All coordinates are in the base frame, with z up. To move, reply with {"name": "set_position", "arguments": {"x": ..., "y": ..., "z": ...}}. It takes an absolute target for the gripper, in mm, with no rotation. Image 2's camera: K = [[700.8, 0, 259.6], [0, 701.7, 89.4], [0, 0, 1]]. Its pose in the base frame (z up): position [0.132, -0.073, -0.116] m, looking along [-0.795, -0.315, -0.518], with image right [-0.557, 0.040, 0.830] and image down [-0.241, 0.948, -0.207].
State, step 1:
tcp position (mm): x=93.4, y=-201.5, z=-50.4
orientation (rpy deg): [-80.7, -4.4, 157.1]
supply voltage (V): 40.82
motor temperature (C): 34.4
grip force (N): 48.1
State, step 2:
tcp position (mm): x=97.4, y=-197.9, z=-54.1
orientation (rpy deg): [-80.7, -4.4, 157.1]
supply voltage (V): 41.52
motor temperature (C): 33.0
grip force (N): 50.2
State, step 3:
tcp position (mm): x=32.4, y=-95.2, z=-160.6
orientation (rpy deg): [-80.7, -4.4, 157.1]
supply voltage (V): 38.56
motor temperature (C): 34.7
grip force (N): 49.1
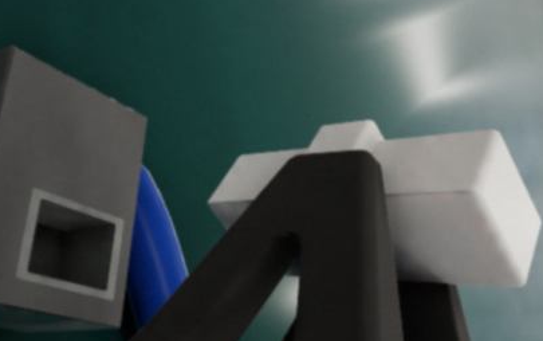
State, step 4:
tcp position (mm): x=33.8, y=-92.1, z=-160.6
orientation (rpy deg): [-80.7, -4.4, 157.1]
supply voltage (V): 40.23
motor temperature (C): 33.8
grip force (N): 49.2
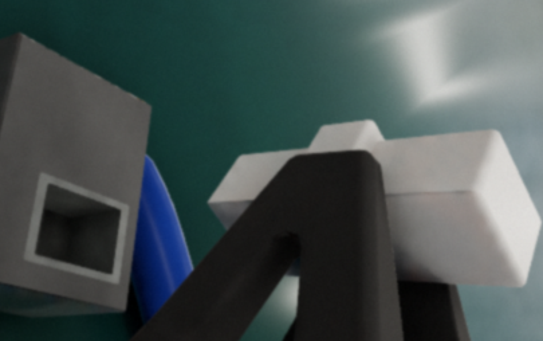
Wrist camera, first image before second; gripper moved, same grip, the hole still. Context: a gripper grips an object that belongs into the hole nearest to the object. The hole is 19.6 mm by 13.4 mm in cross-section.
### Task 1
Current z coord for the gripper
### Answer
-160.6 mm
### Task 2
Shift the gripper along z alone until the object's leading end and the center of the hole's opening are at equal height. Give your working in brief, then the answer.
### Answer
Now at x=33.8, y=-92.1, z=-160.6
Move by x=0.0, y=0.0, z=-34.1
x: 33.8 + 0.0 = 33.8
y: -92.1 + 0.0 = -92.1
z: -160.6 - 34.1 = -194.7
Answer: {"name": "set_position", "arguments": {"x": 33.8, "y": -92.1, "z": -194.7}}
